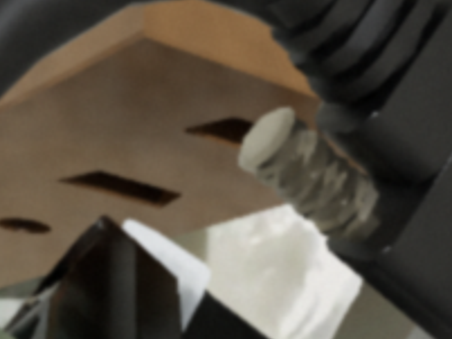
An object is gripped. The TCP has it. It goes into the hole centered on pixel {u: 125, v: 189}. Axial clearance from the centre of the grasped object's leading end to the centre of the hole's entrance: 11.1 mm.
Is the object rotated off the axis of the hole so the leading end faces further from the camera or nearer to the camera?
Further

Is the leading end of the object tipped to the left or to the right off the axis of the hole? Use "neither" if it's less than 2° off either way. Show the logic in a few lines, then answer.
Leading end at [176, 242]
10 mm back along its center line: [149, 298]
If it were straight, that would be at [170, 305]
The difference has a component of 21.5 px to the left
At about 6.53 px/mm, that's 21.5 / 6.53 = 3.3 mm
Its tail end leans asin(3.3 / 10) = 19° that way, so its leading end points to the right
Answer: Right

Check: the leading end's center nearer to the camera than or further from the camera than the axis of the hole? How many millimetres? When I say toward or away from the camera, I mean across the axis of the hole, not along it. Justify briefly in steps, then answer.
Leading end at [176, 242], hole at [125, 189]
Gap along the axis ≈ 11.1 mm
Pushed straight in, it lands at [182, 174]
Its miss has a component of 20.8 px nearer to the camera
Scale that way ≈ 1.83 px/mm
Offset = 20.8 / 1.83 = 11.4 mm
Answer: Nearer, 11.4 mm

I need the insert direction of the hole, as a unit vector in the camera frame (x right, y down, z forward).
[0.09, -0.97, 0.23]

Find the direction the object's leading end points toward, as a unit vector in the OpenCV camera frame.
[0.41, -0.87, 0.26]
